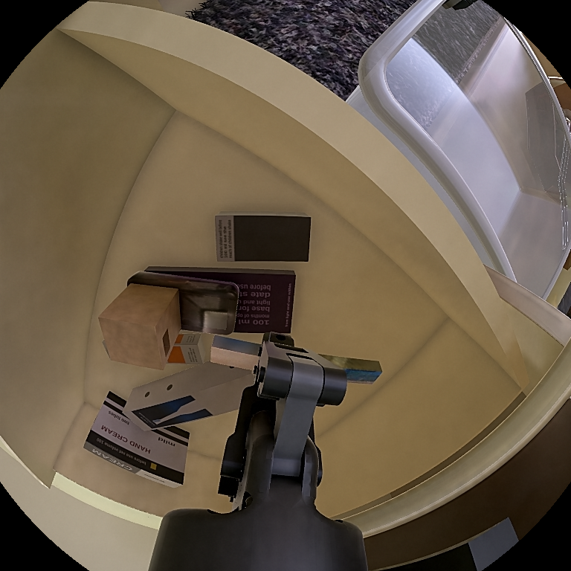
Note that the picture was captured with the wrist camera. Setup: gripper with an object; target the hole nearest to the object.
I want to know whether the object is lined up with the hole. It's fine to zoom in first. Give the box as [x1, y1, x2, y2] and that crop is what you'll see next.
[130, 270, 260, 400]
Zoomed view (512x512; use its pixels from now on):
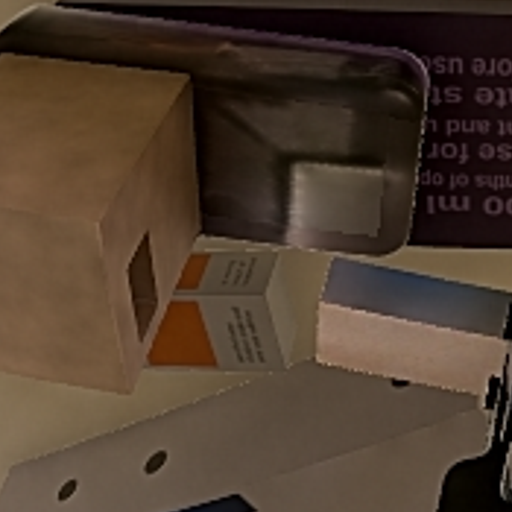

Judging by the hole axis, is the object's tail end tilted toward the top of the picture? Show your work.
Leading end at (323, 309)
30 mm back along its center line: (481, 341)
If it were straight, that would be at (484, 323)
The difference has a component of 18.5 px toward the bottom of the picture
At about 5.31 px/mm, that's 18.5 / 5.31 = 3.5 mm
Its tail end leans asin(3.5 / 30) = 7° that way, so its leading end points toward the top of the picture
So: No

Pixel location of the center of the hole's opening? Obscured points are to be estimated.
(143, 287)

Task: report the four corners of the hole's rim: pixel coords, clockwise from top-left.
(147, 227), (158, 304), (140, 346), (126, 268)

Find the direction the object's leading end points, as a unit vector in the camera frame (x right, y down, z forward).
[-0.97, -0.21, -0.14]

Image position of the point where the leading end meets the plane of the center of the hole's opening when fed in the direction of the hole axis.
(143, 287)
